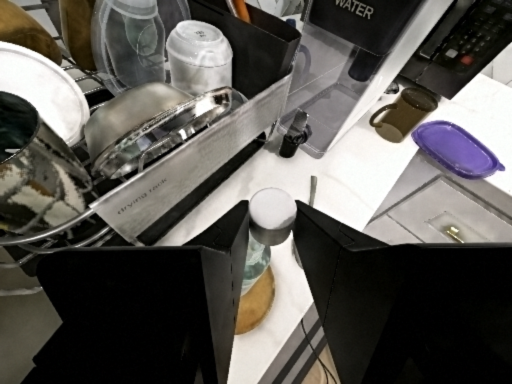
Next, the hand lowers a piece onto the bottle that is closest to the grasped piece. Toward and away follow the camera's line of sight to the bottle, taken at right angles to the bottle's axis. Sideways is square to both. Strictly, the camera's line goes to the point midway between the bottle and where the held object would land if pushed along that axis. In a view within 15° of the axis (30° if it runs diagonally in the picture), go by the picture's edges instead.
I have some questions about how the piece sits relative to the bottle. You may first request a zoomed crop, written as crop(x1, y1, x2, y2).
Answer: crop(220, 170, 320, 270)
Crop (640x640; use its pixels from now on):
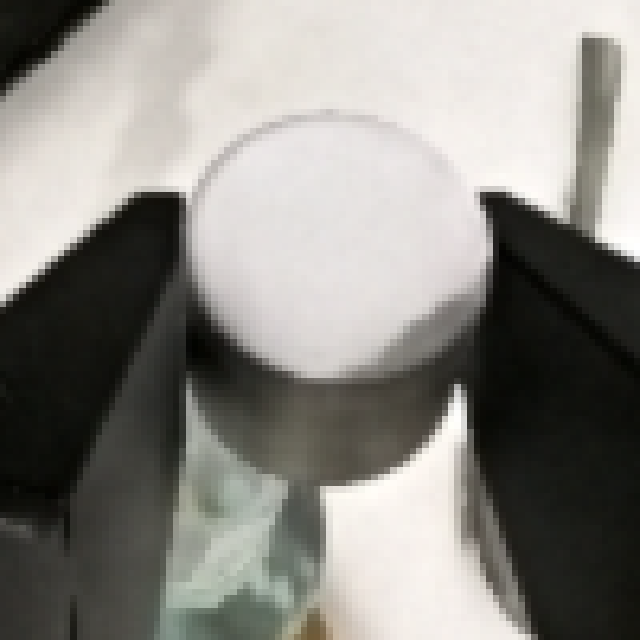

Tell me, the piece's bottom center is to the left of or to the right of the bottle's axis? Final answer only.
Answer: right

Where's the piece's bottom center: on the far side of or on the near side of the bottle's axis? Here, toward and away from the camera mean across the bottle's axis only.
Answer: far side

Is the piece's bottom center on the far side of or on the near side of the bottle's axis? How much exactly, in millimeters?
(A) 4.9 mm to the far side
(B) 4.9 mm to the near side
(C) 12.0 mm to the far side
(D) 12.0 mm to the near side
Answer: A

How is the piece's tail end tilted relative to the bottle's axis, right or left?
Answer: left

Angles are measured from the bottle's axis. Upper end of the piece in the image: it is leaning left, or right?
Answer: left

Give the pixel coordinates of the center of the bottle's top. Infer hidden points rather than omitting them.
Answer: [209, 441]

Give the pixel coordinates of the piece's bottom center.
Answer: [320, 355]

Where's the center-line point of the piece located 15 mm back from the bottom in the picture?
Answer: [331, 274]

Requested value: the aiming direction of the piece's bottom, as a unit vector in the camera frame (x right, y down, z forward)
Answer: [0.00, 0.54, 0.84]

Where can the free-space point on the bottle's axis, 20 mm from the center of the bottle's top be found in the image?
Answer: [245, 357]

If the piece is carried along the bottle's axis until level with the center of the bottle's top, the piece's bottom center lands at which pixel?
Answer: [282, 425]
